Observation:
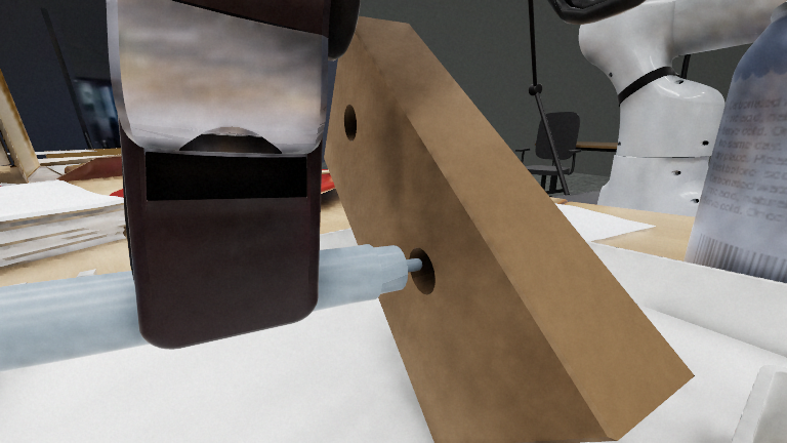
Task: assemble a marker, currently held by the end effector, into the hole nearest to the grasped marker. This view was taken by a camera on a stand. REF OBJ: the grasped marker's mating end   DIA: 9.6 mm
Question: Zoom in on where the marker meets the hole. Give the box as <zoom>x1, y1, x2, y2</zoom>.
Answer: <zoom>300, 170, 460, 330</zoom>
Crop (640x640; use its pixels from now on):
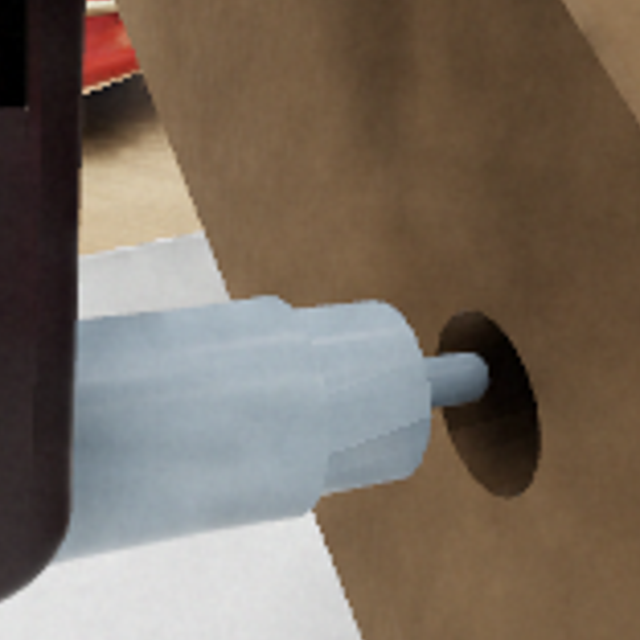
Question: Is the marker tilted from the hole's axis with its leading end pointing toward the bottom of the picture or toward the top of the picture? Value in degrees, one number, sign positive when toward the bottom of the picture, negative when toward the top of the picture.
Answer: +4.7
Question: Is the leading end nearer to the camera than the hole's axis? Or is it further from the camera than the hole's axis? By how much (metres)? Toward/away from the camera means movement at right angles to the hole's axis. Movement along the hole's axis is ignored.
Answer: Nearer, 0.0014 m
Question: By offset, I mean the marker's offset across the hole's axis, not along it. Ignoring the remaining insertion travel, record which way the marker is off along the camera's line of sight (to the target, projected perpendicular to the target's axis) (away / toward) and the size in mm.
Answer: Toward, 1.4 mm
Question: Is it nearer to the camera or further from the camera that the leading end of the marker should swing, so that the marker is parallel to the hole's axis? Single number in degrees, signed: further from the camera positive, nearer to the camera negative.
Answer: -3.8
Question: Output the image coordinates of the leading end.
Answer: (485, 374)
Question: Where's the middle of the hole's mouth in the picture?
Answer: (484, 403)
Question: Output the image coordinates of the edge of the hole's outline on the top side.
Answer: (459, 310)
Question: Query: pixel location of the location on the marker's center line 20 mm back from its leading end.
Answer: (145, 426)
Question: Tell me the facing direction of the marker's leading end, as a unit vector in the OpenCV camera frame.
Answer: [0.87, -0.06, 0.48]
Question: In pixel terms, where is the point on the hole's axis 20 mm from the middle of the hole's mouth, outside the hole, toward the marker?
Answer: (150, 494)
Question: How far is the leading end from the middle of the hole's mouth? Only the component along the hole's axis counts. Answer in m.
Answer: 0.0003 m
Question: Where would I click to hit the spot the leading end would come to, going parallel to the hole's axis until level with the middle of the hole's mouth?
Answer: (489, 373)
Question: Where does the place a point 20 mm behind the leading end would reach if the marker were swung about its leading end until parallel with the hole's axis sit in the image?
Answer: (144, 462)
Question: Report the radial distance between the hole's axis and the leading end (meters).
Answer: 0.0021 m
